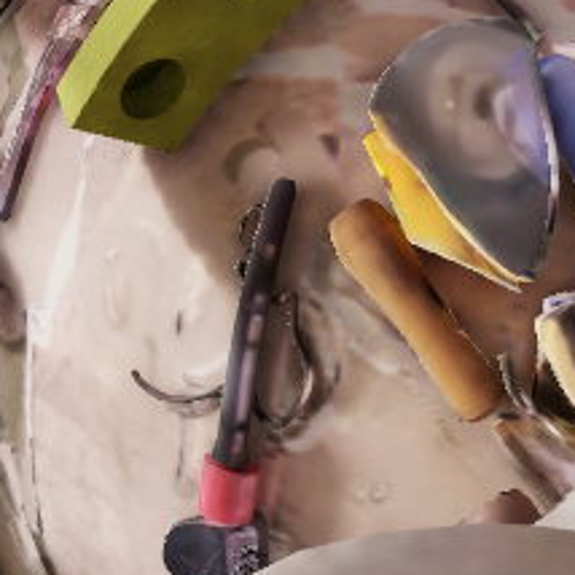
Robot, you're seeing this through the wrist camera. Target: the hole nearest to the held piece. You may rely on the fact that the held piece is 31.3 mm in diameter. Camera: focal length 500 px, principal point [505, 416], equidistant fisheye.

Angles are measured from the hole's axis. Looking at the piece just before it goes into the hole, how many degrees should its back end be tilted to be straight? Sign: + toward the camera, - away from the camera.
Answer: -16°
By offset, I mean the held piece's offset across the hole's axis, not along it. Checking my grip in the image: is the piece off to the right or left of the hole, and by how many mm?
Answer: Right, 7.0 mm
